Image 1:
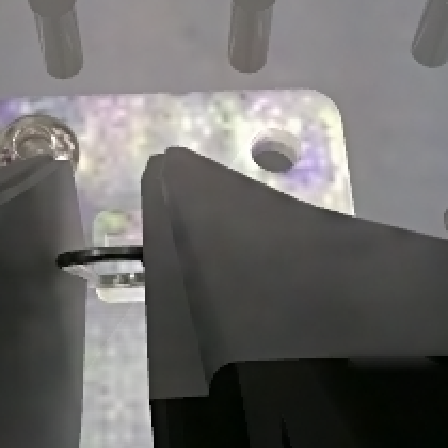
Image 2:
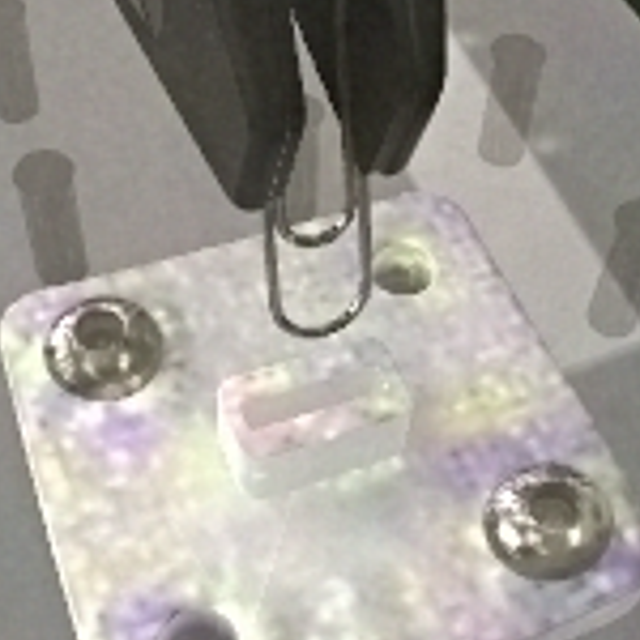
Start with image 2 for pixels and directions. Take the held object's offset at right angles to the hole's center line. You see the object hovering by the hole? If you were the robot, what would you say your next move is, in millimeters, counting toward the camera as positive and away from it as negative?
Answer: +4.7 mm
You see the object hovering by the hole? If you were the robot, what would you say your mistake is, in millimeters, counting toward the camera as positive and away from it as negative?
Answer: -4.7 mm
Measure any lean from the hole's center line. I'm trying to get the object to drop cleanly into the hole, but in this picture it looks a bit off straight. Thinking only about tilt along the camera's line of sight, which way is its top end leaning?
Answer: Away from the camera
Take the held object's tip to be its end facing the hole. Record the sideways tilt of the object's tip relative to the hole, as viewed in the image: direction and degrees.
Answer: Right, 5°
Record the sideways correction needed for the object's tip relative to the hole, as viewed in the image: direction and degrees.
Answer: Left, 5°
